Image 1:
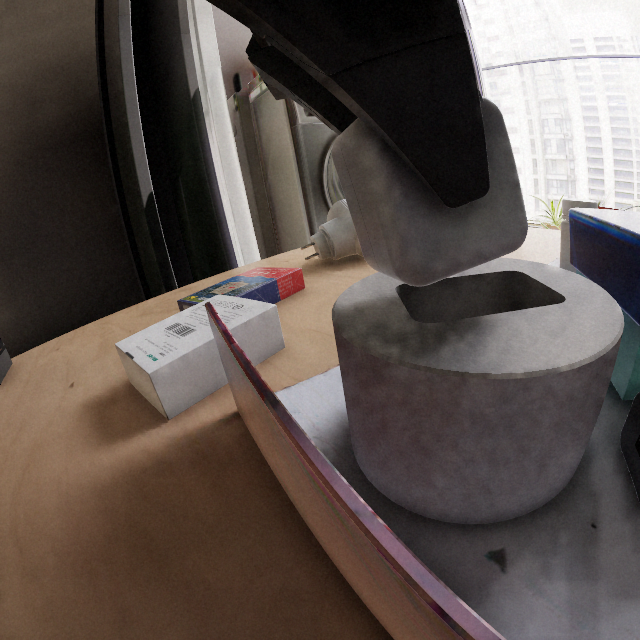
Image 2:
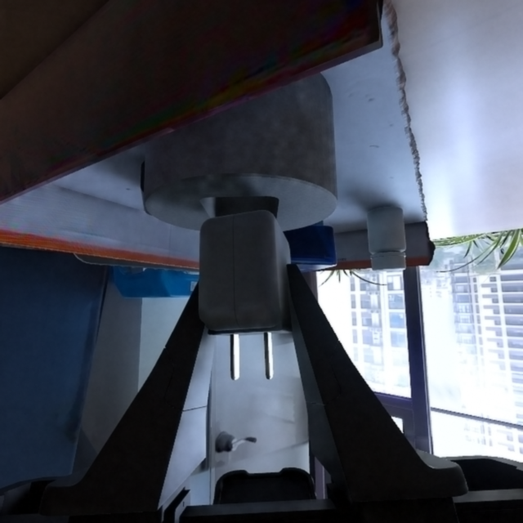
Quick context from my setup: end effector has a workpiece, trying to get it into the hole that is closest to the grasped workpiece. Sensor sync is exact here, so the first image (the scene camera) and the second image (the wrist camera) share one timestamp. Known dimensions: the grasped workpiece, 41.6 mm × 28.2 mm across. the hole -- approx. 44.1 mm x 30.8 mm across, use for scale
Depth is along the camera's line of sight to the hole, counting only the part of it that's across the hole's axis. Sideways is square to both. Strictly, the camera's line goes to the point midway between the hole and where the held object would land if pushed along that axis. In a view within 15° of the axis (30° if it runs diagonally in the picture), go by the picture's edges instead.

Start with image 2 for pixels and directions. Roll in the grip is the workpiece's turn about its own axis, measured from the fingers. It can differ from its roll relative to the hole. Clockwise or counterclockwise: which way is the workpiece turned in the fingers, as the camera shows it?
counterclockwise
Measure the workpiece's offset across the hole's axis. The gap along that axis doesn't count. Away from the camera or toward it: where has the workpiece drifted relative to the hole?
Toward it
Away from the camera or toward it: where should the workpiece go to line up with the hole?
Away from it
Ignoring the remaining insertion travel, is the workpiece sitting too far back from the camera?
No.
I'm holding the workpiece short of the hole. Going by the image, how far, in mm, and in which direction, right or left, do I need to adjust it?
2.7 mm, left
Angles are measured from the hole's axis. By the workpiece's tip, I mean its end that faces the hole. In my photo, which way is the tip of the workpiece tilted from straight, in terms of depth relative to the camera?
Away from the camera
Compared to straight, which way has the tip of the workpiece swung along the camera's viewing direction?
Away from the camera
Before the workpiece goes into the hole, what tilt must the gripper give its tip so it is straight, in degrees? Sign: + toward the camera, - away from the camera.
+8.8°
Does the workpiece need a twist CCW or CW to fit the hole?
It needs a 13.7° twist CW.
